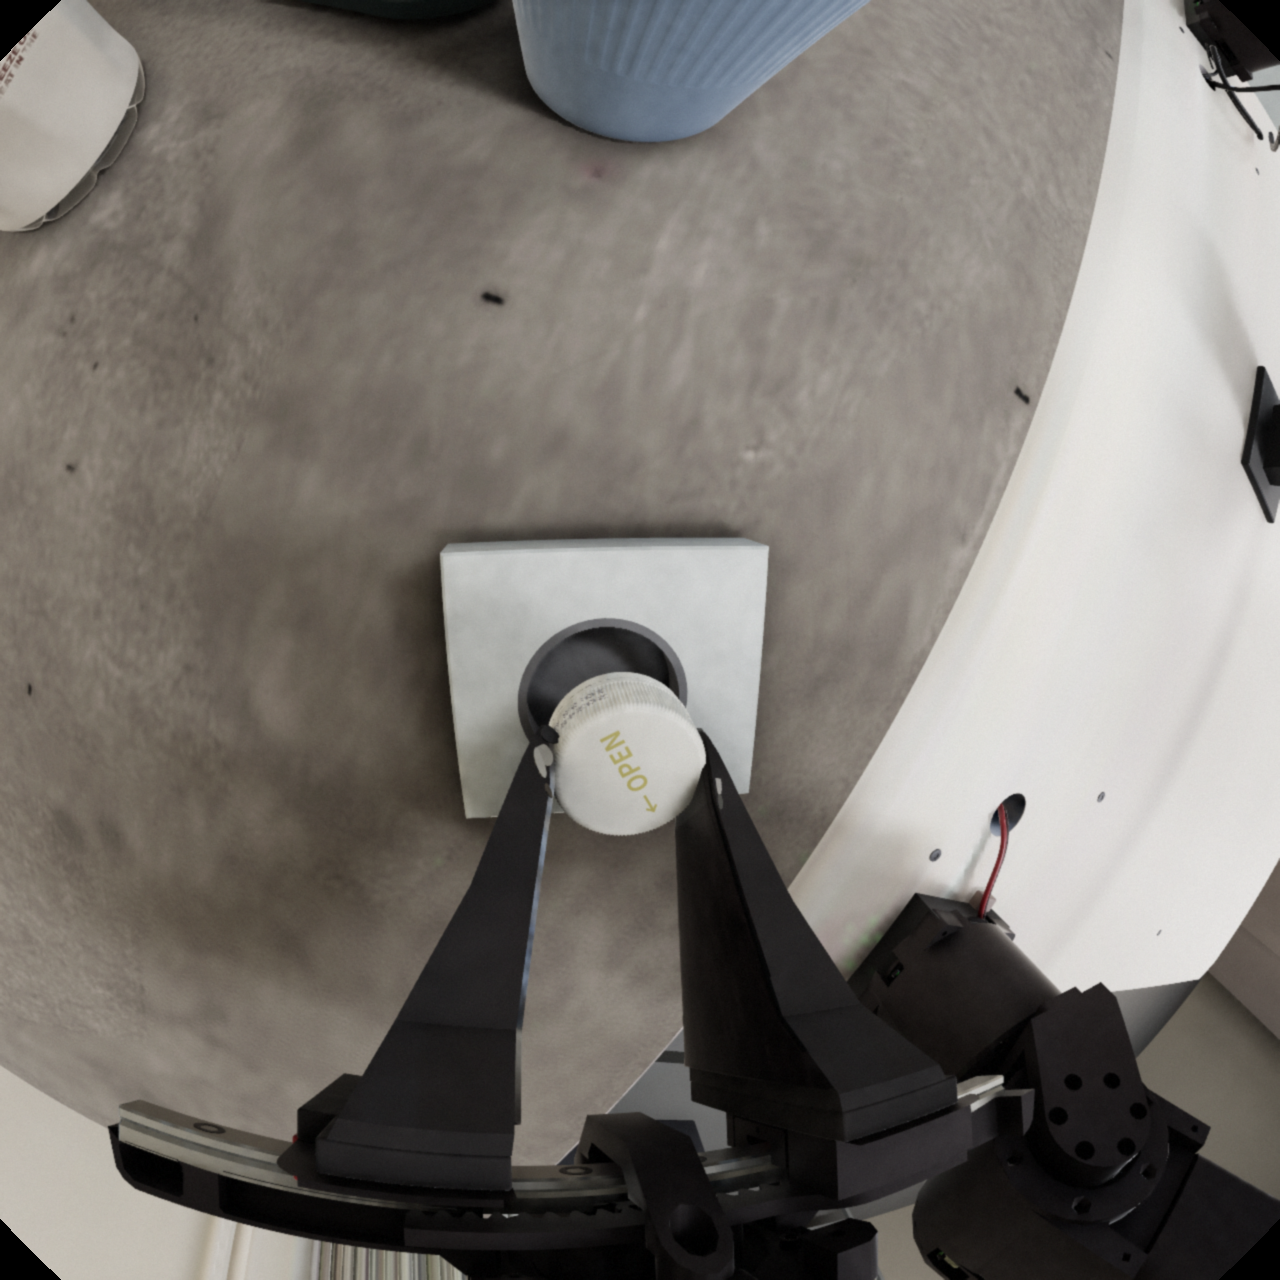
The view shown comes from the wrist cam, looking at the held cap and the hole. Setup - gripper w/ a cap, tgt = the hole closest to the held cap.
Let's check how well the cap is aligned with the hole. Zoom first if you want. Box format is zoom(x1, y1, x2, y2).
zoom(450, 520, 790, 860)
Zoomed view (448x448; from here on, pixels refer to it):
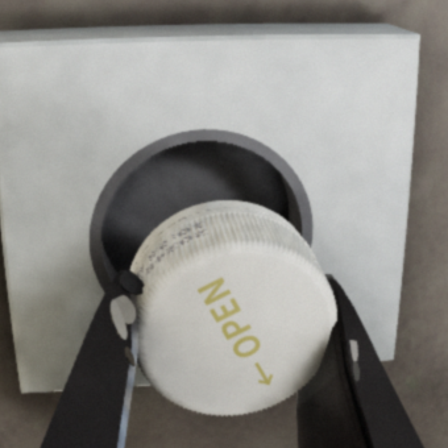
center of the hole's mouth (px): [203, 239]
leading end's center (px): [221, 286]
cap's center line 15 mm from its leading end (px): [237, 336]
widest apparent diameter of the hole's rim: 203 px
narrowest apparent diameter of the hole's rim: 185 px
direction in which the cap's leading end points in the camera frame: [-0.19, -0.33, 0.93]
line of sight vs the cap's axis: 30 degrees
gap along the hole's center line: 12 mm
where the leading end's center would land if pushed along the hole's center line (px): [210, 257]
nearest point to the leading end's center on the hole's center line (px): [214, 267]
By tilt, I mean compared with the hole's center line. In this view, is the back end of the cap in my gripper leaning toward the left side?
Yes
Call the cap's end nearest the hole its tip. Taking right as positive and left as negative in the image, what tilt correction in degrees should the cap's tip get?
-2°
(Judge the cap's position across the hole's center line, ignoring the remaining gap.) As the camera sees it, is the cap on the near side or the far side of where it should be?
the far side
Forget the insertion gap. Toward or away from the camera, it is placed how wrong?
Too far away from the camera
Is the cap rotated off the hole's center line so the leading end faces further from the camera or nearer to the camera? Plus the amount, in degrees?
nearer, 2 degrees
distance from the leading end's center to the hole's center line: 4 mm
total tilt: 3 degrees
